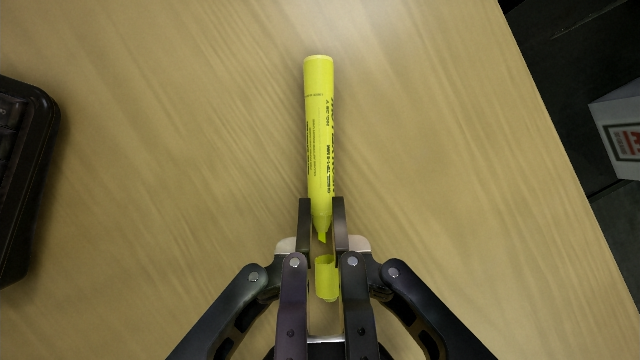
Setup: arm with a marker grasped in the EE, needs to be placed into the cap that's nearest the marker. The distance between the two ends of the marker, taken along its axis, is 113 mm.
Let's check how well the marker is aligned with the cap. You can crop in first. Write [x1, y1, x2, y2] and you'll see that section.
[270, 190, 370, 290]
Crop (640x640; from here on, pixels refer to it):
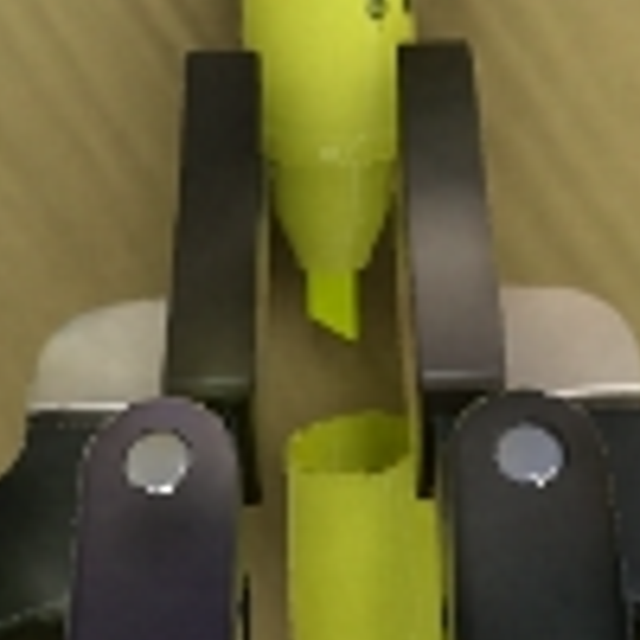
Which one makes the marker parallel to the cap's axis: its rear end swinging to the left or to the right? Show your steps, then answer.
Leading end at (343, 336)
30 mm back along its center line: (337, 45)
If it were straight, that would be at (307, 47)
The difference has a component of 30.6 px to the right
At about 10.11 px/mm, that's 30.6 / 10.11 = 3.0 mm
Its rear end leans asin(3.0 / 30) = 6° that way, so its leading end points to the left
So: Left
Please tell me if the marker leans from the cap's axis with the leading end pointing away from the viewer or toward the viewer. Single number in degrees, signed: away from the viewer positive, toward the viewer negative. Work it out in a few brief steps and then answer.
If it were straight, the marker would be seen about 69° from end-on
It's seen about 69° from end-on
Its rear end leans 69 - 69 = 0°
So: 0
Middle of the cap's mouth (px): (355, 443)
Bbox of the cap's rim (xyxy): [293, 416, 417, 473]
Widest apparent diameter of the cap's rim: 126 px
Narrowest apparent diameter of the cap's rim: 55 px
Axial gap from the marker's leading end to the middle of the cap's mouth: 12.2 mm
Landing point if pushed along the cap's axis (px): (358, 450)
